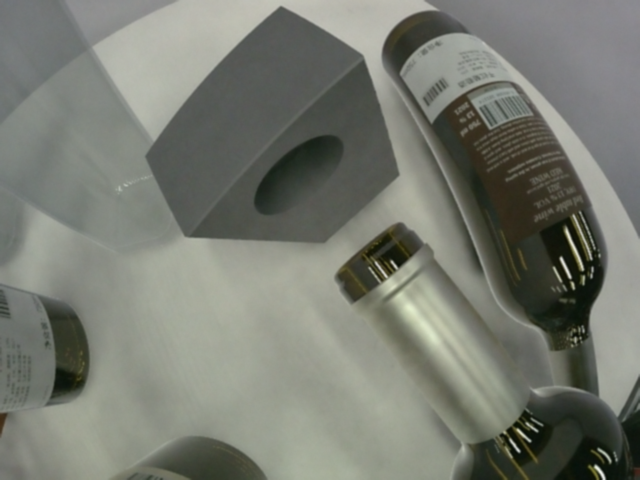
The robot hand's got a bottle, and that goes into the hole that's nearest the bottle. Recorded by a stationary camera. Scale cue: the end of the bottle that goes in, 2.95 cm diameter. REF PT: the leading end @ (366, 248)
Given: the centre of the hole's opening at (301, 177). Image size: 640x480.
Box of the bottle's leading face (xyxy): [330, 218, 401, 277]
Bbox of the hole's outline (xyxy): [254, 134, 343, 215]
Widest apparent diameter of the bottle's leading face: 92 px
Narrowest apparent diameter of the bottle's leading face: 8 px
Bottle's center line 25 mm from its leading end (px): (419, 314)
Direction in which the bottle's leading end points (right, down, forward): [-0.61, -0.76, 0.21]
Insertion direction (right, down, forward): [-0.61, -0.76, 0.23]
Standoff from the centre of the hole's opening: 25 mm
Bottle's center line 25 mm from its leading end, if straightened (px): (419, 314)
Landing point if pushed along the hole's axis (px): (315, 187)

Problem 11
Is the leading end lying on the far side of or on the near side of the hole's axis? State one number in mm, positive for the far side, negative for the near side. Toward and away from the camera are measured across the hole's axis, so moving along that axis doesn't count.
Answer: 12

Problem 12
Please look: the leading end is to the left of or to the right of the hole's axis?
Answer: Right

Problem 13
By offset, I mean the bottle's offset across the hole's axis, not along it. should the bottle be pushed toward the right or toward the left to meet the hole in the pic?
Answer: toward the left

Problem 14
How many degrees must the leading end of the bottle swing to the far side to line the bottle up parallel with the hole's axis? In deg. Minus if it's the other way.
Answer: 1
